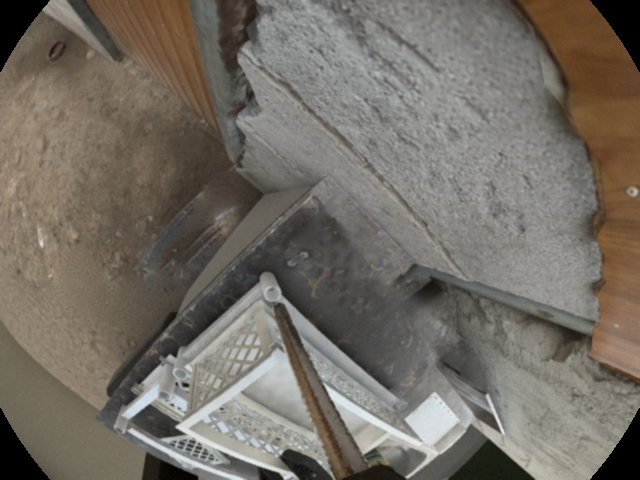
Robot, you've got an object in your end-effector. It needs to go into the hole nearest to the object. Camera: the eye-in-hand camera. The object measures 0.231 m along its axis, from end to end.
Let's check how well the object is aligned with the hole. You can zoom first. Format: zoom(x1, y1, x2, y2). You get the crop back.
zoom(240, 260, 340, 360)
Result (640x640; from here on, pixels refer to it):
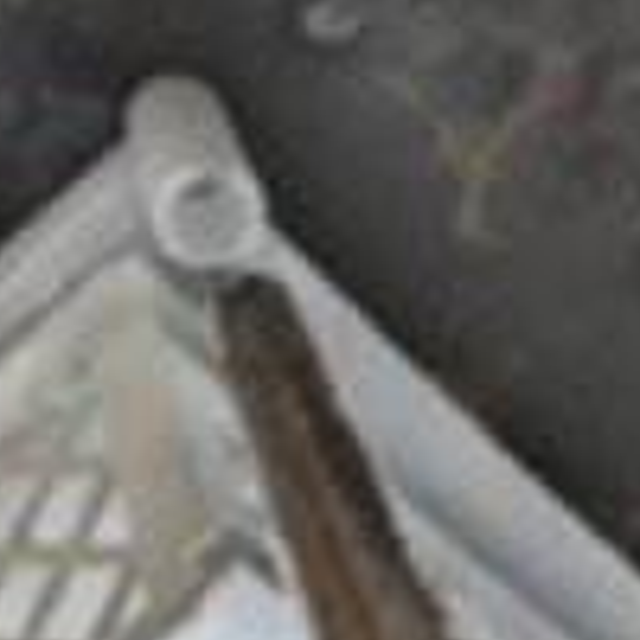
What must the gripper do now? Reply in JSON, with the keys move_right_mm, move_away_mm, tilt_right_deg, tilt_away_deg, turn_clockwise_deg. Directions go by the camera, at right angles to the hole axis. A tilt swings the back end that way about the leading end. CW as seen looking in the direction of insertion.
{"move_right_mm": -0.2, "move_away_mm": -6.5, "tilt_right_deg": 0, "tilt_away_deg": 3, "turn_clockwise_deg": 0}
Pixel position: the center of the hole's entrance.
[209, 217]
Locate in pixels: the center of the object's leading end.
[248, 315]
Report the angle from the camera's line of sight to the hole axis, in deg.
24 degrees
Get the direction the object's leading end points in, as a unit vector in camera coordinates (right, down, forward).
[-0.30, -0.13, 0.95]
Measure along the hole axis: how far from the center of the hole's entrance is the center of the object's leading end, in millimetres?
Unclear from this far: roughly 13 to 42 mm. A closer look would help.
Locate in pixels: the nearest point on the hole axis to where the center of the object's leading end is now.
[234, 283]
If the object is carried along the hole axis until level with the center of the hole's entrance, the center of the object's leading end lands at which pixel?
[222, 247]
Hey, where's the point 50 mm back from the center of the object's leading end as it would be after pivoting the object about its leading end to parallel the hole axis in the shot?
[312, 473]
